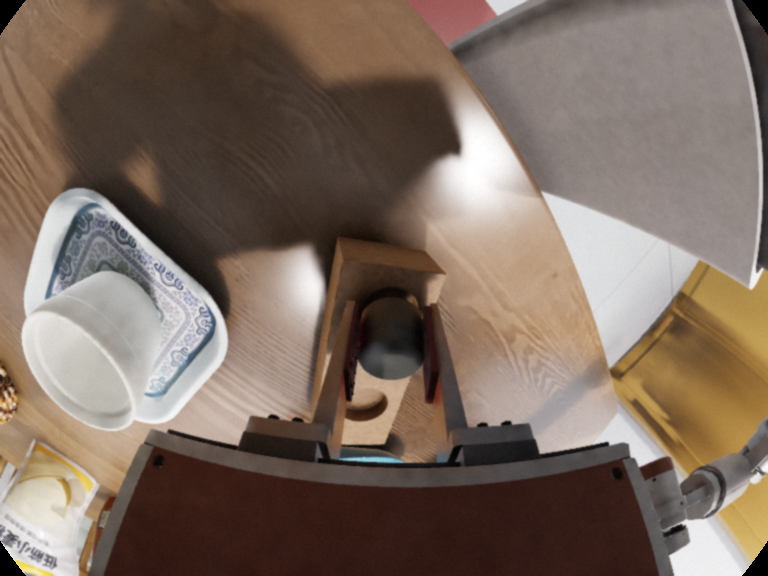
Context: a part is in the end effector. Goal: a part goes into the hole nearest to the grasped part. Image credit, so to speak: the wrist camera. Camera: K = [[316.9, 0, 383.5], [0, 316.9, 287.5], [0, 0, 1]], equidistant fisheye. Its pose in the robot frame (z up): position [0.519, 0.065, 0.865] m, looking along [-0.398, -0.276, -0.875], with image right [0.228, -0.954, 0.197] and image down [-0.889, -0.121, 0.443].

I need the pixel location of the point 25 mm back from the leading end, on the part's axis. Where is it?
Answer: [391, 358]
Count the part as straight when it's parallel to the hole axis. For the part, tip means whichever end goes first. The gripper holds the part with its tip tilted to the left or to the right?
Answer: The tip is tilted to the right.
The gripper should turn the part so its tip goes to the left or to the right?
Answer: So the tip goes to the left.
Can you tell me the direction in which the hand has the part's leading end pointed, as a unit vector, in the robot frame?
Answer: [0.22, -0.18, -0.96]
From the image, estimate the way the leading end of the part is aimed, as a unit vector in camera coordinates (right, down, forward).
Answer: [0.03, -0.60, 0.80]
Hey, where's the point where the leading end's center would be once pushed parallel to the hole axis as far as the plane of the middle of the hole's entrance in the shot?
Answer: [388, 314]
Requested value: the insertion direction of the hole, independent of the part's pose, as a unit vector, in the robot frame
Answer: [0.00, 0.00, -1.00]
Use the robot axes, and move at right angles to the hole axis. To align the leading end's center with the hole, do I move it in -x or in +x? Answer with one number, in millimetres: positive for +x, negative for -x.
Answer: -0.2
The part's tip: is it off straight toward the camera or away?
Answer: Toward, by 5°.
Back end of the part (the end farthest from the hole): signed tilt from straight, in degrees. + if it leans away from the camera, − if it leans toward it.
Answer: 5°
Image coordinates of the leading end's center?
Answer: [391, 321]
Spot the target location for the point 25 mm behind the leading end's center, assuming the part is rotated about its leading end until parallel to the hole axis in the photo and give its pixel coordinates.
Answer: [404, 351]
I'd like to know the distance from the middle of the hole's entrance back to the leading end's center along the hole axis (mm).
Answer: 7.2 mm
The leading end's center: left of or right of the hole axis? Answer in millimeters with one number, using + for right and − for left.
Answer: -0.1
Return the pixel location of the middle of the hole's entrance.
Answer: [389, 314]
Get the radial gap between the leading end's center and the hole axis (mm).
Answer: 0.3 mm
